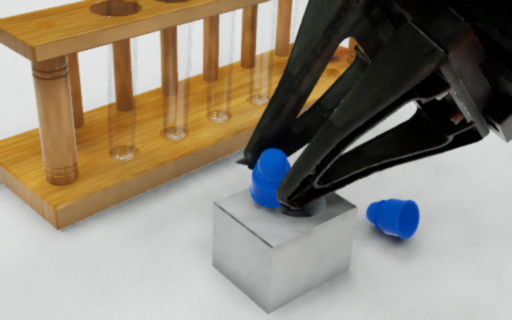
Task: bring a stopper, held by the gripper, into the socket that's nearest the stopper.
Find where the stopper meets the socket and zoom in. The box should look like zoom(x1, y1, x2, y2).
zoom(150, 50, 350, 250)
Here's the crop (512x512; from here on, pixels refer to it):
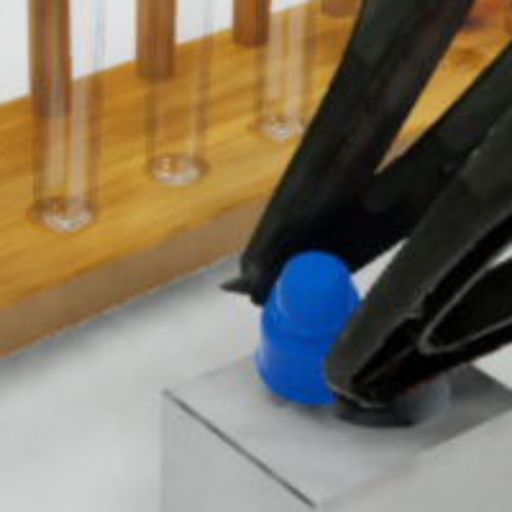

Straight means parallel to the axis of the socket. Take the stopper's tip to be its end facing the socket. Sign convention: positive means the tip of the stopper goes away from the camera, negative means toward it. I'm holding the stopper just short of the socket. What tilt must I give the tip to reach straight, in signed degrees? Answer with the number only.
-18

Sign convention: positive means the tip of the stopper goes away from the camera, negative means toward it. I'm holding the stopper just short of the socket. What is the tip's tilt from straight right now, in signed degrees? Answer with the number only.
18

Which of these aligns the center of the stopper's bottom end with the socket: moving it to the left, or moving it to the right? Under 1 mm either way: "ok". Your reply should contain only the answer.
Right
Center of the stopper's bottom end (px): (311, 360)
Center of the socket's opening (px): (378, 387)
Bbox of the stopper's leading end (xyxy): [256, 318, 367, 405]
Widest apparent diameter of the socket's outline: 142 px
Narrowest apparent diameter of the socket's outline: 79 px
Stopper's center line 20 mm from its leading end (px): (316, 270)
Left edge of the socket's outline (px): (307, 381)
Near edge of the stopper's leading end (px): (307, 405)
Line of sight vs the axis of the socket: 56°
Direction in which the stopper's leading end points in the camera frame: [-0.01, 0.66, 0.75]
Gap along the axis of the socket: 4.0 mm
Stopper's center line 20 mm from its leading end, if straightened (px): (319, 242)
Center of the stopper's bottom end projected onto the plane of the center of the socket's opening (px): (310, 383)
